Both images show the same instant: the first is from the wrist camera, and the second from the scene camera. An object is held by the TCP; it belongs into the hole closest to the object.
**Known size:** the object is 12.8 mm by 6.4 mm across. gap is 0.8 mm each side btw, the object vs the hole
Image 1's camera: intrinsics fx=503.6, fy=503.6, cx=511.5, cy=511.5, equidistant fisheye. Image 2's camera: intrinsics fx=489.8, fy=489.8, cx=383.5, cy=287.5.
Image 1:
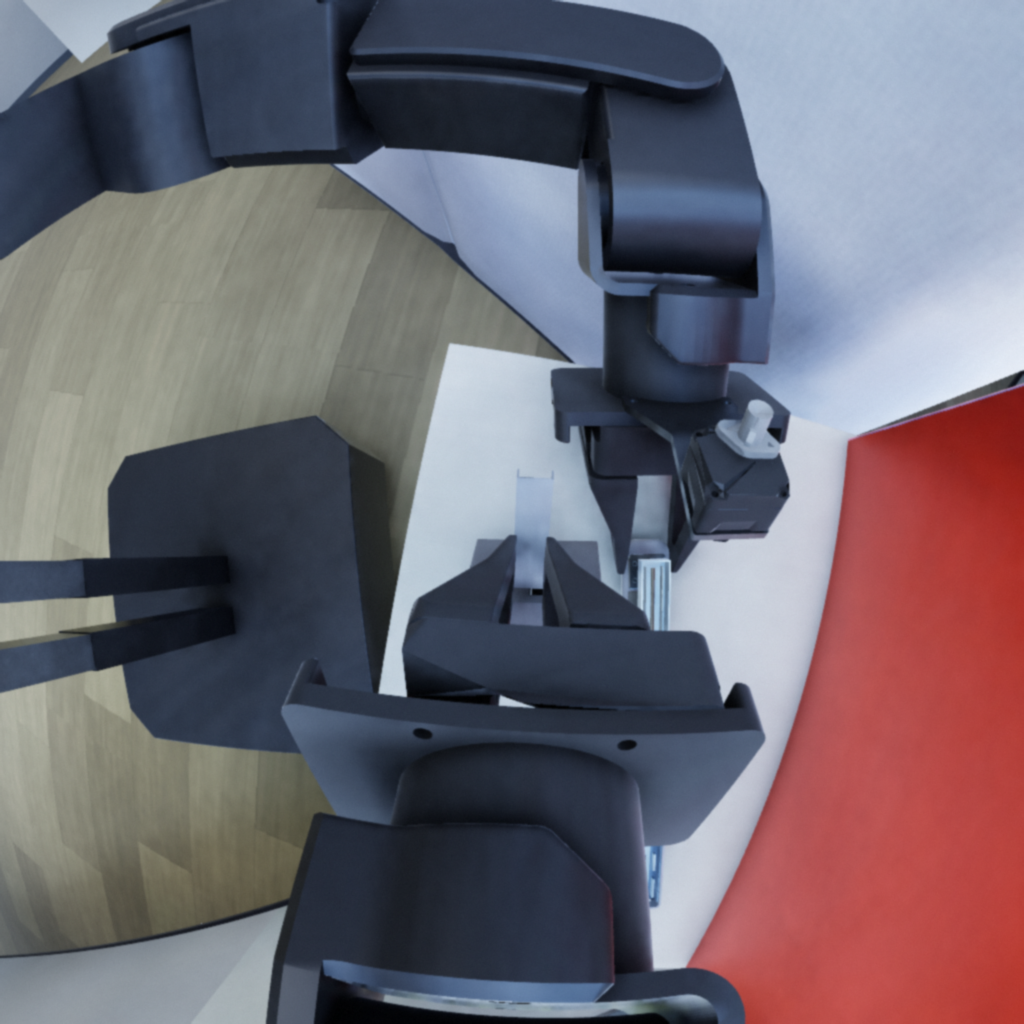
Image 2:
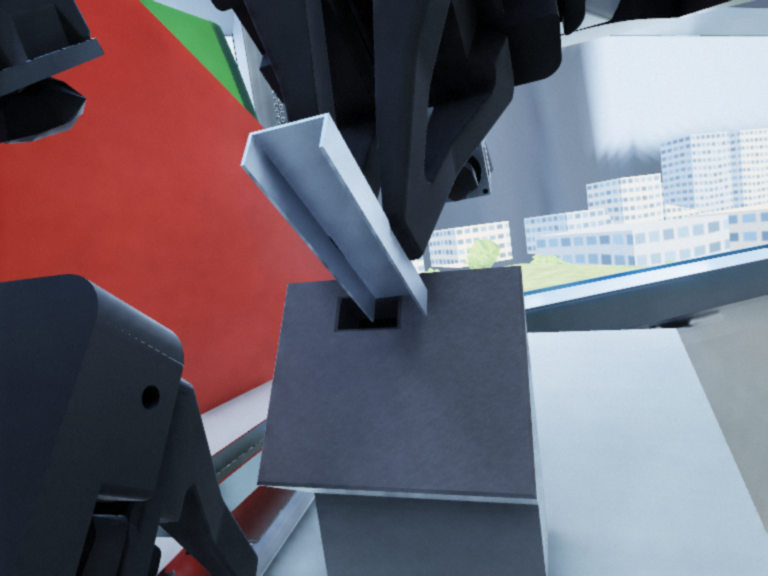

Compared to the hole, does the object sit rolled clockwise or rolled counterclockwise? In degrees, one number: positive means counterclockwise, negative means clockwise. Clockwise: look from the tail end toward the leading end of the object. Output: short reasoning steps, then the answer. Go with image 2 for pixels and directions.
Across its leading end, its midline runs from (372, 308) to (427, 302)
Matched to the hole, that would run from (372, 308) to (427, 303)
So it's rolled about 1° counterclockwise
Answer: 1
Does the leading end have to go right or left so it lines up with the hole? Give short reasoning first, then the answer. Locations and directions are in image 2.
Leading end at (399, 305), hole at (367, 312)
Gap along the axis ≈ 2.9 mm
Pushed straight in, it lands at (402, 310)
Its miss has a component of 34.7 px right
Scale that way ≈ 4.2 px/mm
Offset = 34.7 / 4.2 = 8.3 mm
Answer: left
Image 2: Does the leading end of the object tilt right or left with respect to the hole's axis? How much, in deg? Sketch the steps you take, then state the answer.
Leading end at (399, 305)
50 mm back along its center line: (287, 144)
If it were straight, that would be at (304, 162)
The difference has a component of 20.4 px left
At about 6.81 px/mm, that's 20.4 / 6.81 = 3.0 mm
Its tail end leans asin(3.0 / 50) = 3° that way, so its leading end points right
Answer: right, 3 deg
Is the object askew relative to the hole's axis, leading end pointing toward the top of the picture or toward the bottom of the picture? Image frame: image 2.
down
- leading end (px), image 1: (528, 582)
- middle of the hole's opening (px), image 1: (548, 589)
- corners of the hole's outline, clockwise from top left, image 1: (531, 582), (565, 583), (565, 595), (530, 594)
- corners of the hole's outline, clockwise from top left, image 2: (340, 298), (398, 294), (396, 327), (337, 329)
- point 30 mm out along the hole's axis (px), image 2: (316, 250)
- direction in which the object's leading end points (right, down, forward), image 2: [0.34, 0.48, 0.81]
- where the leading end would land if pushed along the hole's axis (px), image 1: (528, 588)
